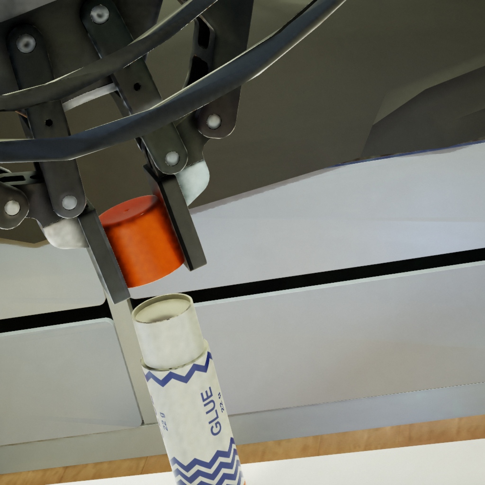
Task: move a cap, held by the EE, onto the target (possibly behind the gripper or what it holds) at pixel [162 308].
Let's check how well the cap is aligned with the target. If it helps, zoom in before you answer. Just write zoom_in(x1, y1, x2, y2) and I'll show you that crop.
zoom_in(80, 180, 270, 370)
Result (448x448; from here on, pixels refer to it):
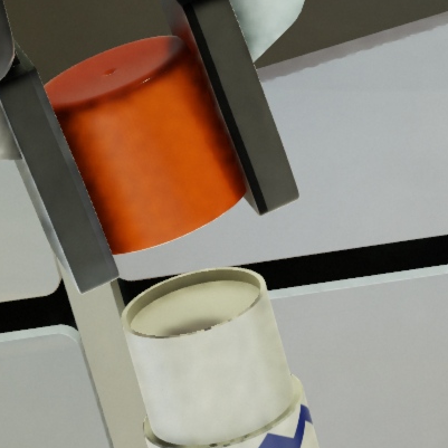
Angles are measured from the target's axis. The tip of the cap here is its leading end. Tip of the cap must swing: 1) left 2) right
1
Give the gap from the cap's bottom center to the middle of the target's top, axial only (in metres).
0.0170 m
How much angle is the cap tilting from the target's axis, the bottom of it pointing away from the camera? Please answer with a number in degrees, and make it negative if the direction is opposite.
-4
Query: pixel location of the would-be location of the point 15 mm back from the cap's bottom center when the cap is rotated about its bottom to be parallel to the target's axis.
[143, 125]
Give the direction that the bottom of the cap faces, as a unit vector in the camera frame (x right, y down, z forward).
[0.34, 0.88, 0.32]
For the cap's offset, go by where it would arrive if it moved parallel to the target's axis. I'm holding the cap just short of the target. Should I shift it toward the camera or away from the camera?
I should shift it away from the camera.
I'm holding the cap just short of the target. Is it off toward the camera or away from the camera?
It's off toward the camera.
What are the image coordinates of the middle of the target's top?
[193, 301]
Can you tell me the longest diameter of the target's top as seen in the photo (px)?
148 px
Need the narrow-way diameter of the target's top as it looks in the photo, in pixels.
60 px
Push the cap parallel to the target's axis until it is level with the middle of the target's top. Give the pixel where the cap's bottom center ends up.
[195, 309]
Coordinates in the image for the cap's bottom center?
[168, 213]
